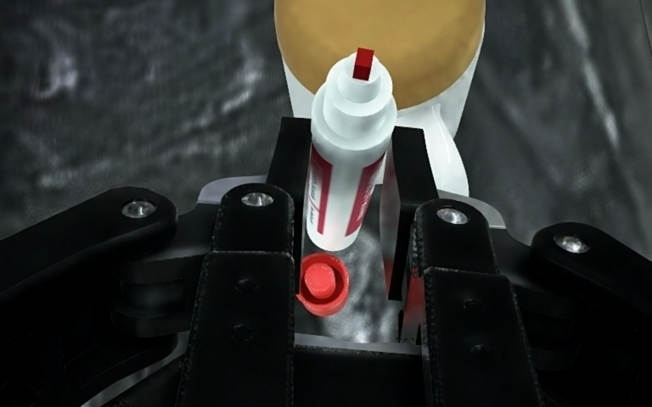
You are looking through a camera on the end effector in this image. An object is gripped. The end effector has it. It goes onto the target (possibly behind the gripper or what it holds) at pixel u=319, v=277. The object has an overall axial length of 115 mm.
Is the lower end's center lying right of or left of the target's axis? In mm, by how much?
Right, 5 mm
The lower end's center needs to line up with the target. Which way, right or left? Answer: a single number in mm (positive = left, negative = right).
5
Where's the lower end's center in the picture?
x=332, y=226
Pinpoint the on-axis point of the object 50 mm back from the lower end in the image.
x=341, y=177
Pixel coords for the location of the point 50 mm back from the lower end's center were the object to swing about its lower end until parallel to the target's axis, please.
x=322, y=172
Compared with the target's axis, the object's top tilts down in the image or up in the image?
Down
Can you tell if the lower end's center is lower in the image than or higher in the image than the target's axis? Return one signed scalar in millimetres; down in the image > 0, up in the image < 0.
-16
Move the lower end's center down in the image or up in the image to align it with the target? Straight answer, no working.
Down
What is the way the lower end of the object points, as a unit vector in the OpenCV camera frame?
[-0.04, 0.28, 0.96]
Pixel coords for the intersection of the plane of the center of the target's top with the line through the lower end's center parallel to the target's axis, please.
x=333, y=229
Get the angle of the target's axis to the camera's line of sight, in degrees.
13°
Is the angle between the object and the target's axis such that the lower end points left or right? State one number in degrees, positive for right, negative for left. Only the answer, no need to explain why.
-6
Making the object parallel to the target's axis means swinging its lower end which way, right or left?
Right
